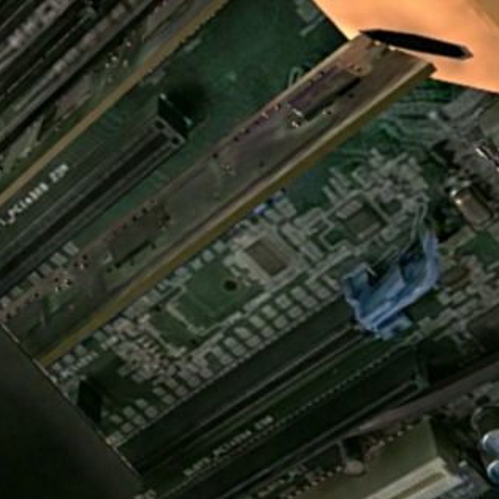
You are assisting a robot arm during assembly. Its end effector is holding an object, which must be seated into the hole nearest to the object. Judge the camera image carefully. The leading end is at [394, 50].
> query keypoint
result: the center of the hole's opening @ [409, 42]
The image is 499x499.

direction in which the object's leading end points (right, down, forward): [0.77, -0.61, -0.18]
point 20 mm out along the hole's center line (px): [312, 141]
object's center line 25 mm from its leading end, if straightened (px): [274, 172]
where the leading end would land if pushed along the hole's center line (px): [404, 39]
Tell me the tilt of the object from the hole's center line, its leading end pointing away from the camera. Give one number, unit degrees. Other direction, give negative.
-3
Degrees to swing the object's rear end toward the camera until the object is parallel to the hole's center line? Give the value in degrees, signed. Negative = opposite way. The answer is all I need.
3
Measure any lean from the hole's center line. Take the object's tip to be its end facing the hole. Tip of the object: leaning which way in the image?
Right
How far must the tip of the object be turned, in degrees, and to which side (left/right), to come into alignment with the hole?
8 degrees, left
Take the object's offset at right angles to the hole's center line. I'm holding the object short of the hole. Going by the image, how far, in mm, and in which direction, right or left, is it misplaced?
0.8 mm, left
